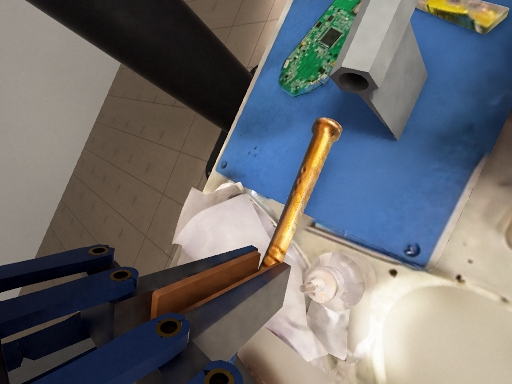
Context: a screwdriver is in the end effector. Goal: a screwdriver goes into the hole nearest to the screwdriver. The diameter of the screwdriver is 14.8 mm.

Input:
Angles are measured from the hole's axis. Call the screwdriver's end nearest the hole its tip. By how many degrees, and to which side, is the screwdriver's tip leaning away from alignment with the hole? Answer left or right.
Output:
1.6 degrees, left
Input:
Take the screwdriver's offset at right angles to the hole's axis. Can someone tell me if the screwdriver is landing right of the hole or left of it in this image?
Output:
It's landing left of it.
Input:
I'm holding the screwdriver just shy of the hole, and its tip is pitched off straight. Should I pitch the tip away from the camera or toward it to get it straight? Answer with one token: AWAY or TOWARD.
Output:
TOWARD
